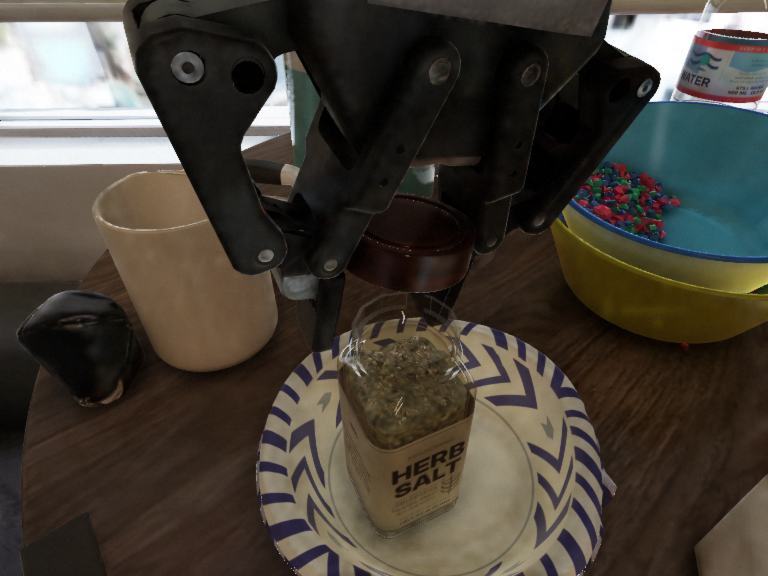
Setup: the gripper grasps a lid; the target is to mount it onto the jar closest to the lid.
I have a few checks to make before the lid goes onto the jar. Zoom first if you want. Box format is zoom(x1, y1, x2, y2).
zoom(290, 180, 570, 460)
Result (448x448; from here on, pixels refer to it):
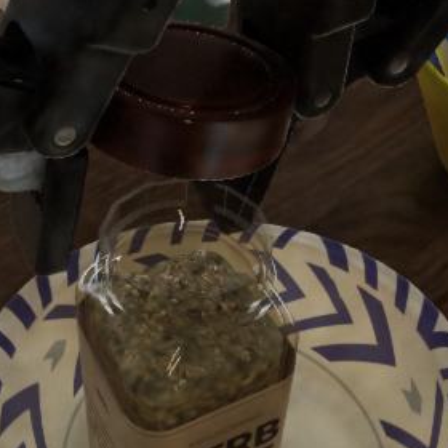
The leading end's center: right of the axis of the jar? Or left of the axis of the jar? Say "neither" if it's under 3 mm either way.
neither
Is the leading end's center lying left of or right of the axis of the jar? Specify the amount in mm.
2.1 mm left
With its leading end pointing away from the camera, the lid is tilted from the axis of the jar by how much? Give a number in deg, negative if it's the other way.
-5.0
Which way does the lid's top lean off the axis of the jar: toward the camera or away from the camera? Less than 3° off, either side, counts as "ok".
away
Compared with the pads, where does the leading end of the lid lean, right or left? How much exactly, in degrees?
0.2° right
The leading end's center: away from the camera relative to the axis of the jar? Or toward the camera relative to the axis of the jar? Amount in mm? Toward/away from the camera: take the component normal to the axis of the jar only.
7.3 mm away
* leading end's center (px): (179, 119)
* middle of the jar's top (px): (186, 233)
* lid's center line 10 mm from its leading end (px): (186, 75)
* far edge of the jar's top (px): (187, 178)
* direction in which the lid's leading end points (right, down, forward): [-0.12, 0.82, 0.56]
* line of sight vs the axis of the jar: 46.4°
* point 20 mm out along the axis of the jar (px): (188, 159)
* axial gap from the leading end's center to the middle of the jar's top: 24.3 mm
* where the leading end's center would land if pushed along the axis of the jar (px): (177, 210)
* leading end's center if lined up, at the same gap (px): (189, 141)
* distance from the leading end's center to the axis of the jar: 7.6 mm
